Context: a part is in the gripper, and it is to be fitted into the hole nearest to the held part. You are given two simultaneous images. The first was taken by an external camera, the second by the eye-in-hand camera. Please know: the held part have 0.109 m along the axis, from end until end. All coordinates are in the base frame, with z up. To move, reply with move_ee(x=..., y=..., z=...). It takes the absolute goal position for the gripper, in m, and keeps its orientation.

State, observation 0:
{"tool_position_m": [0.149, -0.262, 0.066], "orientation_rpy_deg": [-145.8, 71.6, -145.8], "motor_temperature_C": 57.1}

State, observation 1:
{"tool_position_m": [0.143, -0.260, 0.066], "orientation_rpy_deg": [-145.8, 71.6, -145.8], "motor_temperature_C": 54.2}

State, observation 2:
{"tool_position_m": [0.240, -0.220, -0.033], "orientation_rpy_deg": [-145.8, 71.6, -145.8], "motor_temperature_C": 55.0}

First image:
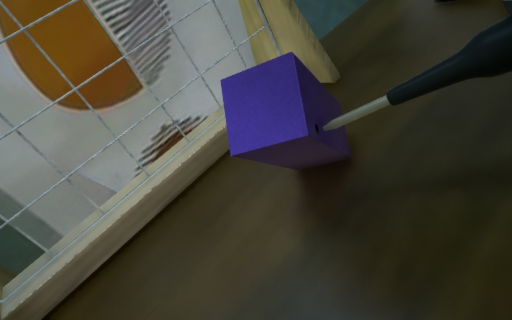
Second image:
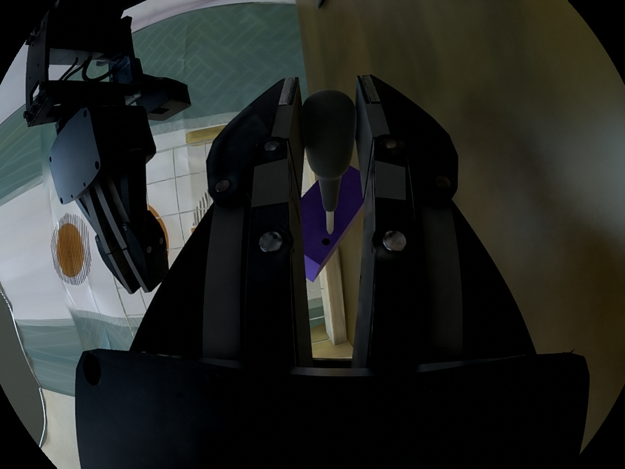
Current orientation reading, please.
[-145.8, 71.6, -145.8]
